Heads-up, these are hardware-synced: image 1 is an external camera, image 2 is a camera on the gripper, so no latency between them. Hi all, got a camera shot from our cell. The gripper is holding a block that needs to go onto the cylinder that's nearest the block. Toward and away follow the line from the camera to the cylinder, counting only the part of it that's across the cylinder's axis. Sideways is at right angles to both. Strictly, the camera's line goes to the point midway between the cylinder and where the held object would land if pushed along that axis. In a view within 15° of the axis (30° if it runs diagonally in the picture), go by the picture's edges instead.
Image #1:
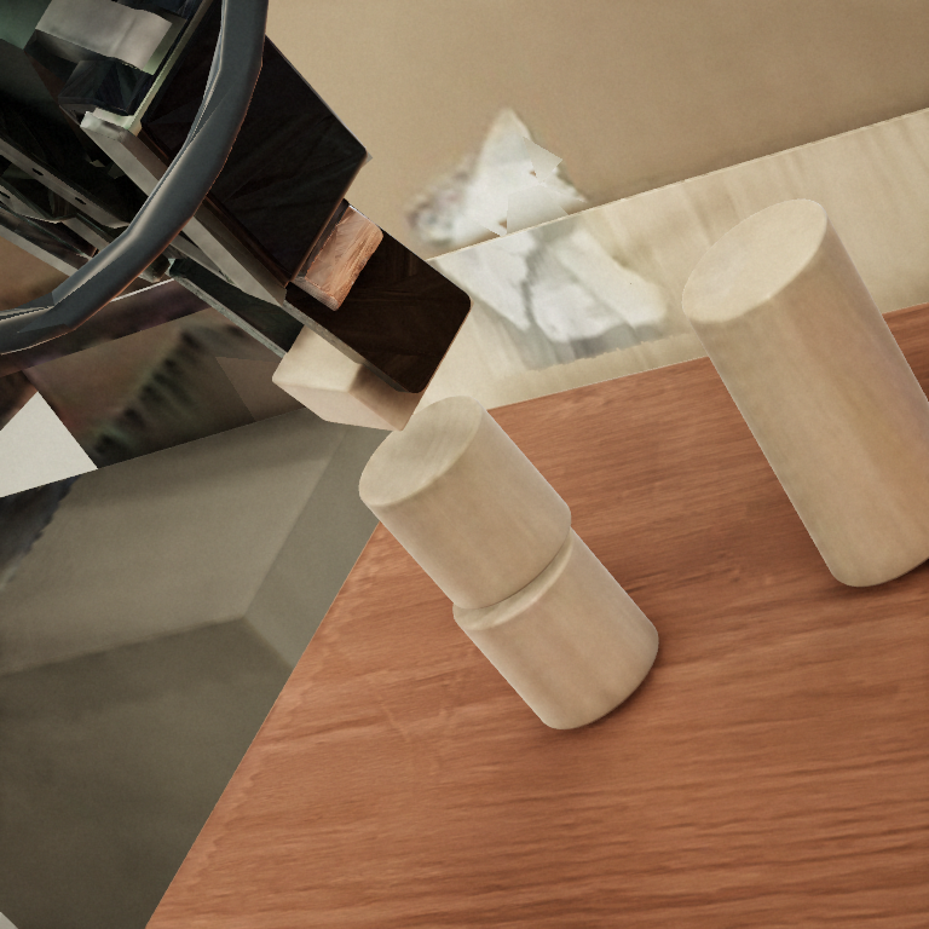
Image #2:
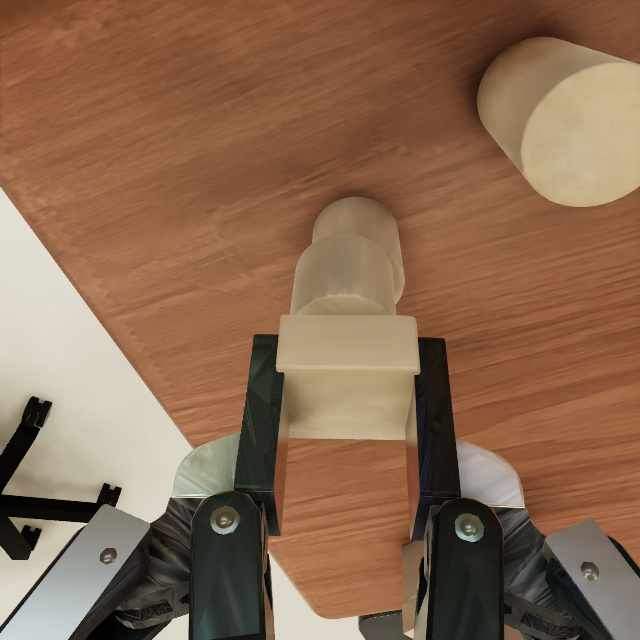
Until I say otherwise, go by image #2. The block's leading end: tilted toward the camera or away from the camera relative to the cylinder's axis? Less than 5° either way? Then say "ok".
Toward
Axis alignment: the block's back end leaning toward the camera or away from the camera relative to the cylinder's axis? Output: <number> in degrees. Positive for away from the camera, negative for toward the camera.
11.6
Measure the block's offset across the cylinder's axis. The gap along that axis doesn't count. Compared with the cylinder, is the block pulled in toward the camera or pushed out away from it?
Pulled in
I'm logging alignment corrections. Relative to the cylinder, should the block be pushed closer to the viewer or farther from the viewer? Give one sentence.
It should be pushed farther from the viewer.
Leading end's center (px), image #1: [400, 361]
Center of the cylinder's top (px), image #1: [418, 448]
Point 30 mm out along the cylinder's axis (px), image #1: [321, 337]
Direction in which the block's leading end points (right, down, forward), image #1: [0.71, 0.52, 0.48]
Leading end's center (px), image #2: [348, 354]
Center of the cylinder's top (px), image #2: [341, 338]
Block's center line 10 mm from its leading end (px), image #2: [348, 389]
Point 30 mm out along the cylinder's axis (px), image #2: [341, 424]
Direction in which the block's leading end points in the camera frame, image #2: [0.03, -0.76, 0.65]
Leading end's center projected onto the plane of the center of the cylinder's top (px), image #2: [348, 314]
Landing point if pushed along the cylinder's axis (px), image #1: [449, 417]
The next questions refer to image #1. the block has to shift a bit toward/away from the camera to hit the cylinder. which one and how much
toward, 1 mm
